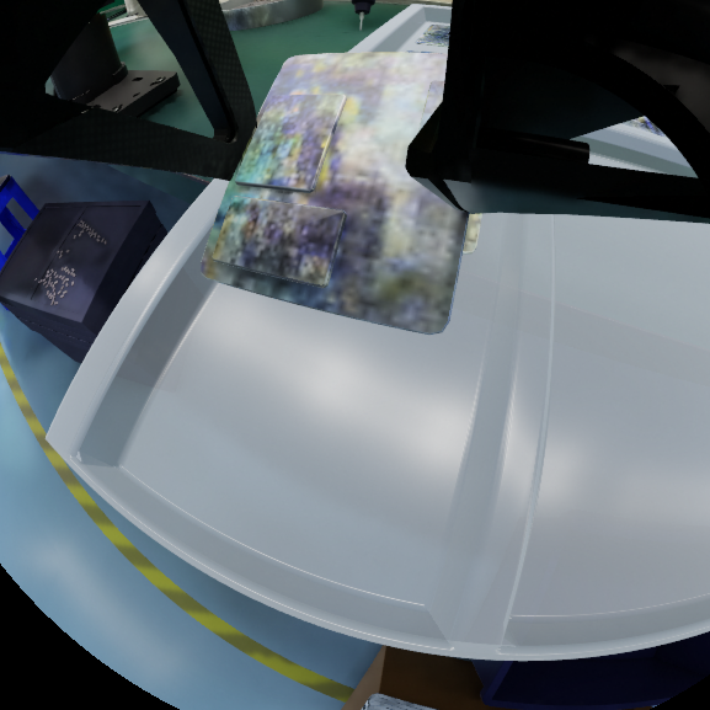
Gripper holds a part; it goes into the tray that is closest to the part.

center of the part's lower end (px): (344, 158)
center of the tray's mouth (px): (355, 227)
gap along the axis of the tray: 21.4 mm
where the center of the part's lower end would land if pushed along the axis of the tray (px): (353, 225)
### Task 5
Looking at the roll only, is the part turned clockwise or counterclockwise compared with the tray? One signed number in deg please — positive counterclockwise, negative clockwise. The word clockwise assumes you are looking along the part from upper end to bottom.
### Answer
1
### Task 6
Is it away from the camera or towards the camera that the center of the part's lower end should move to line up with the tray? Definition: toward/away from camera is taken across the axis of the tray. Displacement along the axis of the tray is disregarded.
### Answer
towards
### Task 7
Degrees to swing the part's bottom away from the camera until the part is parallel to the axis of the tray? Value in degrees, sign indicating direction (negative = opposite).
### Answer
-21
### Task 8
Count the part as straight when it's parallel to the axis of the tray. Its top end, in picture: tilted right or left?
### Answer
left
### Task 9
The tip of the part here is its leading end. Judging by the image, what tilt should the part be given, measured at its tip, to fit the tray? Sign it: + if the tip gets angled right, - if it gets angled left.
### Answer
-15°
